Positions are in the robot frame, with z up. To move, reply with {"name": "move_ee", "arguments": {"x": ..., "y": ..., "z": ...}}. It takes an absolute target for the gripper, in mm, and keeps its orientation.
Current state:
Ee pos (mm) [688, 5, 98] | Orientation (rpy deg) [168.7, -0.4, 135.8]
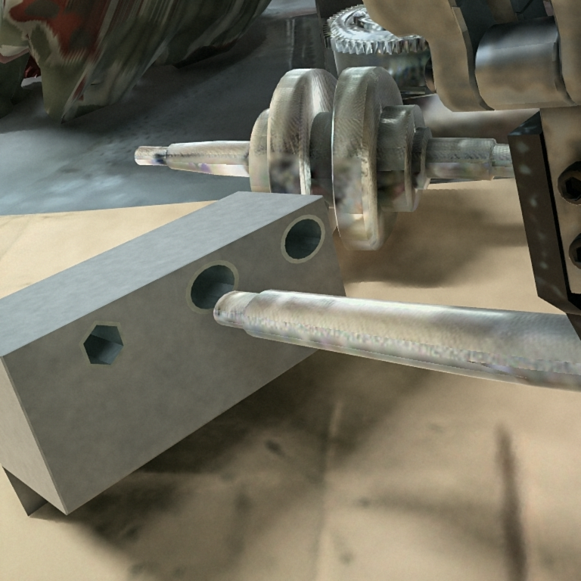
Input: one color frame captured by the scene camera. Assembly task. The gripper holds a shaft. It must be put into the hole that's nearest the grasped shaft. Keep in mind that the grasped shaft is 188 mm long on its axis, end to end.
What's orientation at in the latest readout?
[168.7, -0.4, 135.8]
